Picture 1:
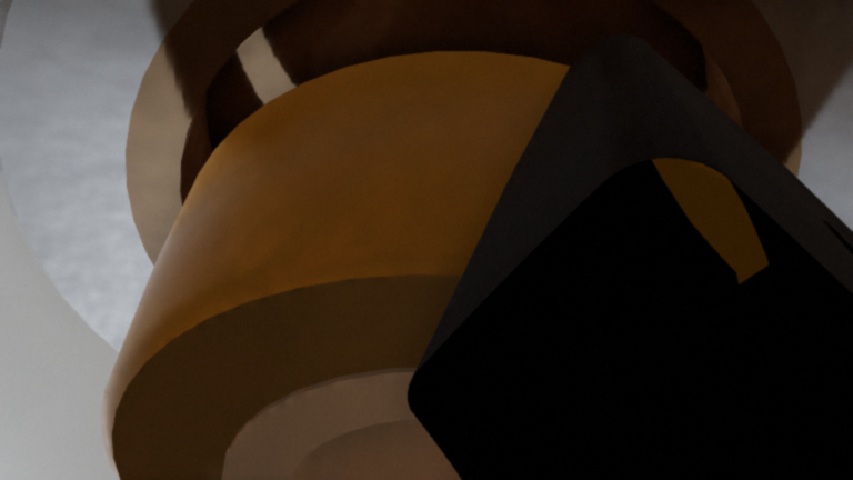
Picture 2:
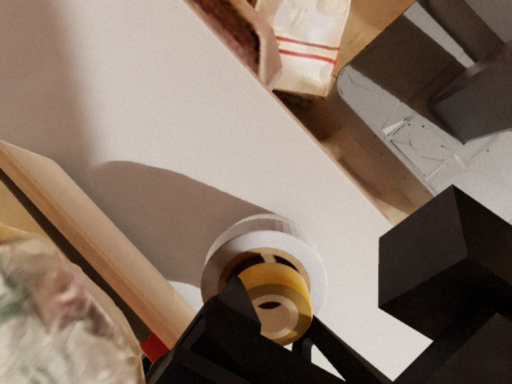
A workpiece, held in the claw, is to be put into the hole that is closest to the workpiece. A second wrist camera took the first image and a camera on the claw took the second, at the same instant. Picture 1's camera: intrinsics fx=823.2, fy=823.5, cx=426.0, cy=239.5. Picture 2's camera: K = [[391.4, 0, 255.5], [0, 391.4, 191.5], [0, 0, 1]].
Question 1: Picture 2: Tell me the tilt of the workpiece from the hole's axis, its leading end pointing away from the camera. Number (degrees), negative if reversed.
-5

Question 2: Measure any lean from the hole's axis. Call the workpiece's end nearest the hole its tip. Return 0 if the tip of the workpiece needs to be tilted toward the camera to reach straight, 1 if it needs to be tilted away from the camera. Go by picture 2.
1

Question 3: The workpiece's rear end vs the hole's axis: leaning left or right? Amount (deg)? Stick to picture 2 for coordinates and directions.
right, 1 degree

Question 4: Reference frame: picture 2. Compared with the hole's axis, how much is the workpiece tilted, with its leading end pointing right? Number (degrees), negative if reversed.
-1
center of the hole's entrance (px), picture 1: [463, 220]
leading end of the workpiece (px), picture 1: [464, 288]
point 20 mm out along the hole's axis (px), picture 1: [480, 434]
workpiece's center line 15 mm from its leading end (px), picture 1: [455, 461]
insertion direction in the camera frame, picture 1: [-0.02, -0.68, 0.73]
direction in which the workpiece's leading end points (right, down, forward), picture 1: [0.07, -0.69, 0.72]
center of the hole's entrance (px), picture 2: [264, 289]
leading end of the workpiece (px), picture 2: [268, 294]
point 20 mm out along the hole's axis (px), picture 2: [265, 310]
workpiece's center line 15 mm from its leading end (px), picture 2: [270, 312]
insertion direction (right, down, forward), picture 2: [-0.01, -0.30, 0.95]
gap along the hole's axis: 5 mm
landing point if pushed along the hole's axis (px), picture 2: [268, 289]
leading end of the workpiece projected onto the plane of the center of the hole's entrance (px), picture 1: [461, 240]
